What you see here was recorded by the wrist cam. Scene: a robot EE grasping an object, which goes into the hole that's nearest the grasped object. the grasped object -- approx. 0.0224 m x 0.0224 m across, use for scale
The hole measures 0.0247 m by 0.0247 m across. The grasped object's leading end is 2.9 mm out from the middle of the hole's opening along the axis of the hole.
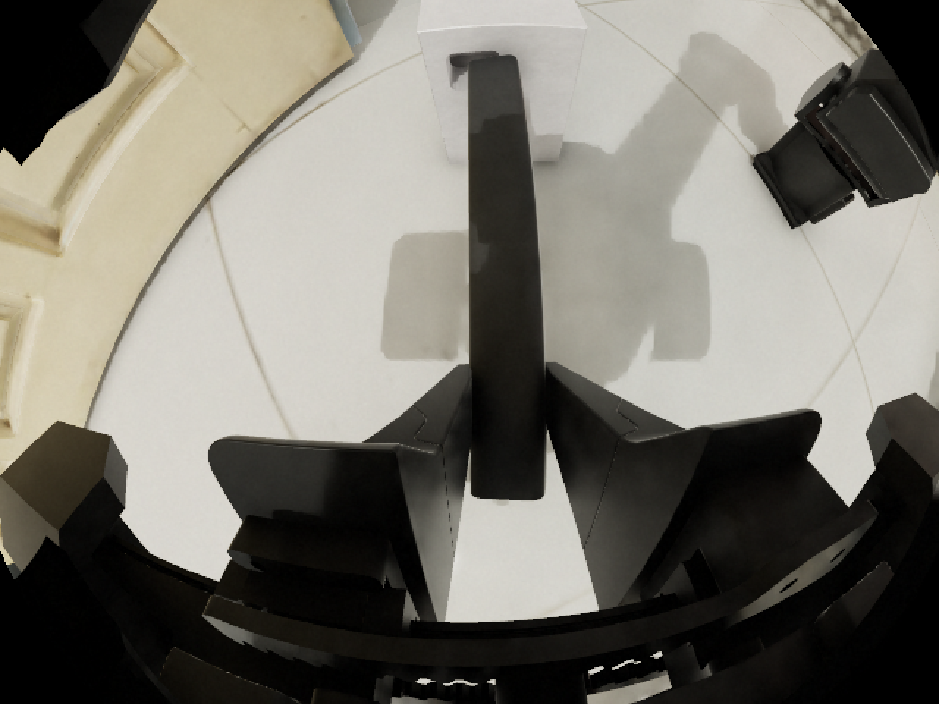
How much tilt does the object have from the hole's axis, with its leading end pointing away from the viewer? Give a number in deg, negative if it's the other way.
1

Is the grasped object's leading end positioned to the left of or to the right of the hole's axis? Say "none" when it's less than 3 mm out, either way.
right

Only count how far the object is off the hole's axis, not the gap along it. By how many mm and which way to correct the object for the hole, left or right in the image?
9.4 mm left

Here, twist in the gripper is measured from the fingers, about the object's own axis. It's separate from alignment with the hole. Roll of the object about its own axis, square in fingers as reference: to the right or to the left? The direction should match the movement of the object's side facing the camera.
left

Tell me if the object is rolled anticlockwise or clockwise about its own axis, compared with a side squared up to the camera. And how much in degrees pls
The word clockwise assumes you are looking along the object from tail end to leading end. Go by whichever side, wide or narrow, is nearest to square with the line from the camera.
anticlockwise, 7 degrees

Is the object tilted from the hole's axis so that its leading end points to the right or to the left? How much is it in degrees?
right, 1 degree

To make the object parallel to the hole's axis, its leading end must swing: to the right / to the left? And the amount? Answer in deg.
left, 1 degree

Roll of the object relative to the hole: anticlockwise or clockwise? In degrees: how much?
anticlockwise, 9 degrees

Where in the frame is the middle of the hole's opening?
[474, 71]

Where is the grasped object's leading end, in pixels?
[495, 74]

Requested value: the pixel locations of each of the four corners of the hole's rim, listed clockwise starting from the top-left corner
[444, 54], [501, 50], [502, 88], [451, 91]

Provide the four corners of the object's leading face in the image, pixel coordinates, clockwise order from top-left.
[465, 60], [516, 52], [523, 87], [477, 93]

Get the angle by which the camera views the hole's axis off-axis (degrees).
39 degrees

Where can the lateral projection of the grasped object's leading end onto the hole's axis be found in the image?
[475, 75]

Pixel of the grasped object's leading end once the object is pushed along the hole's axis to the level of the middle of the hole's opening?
[495, 70]
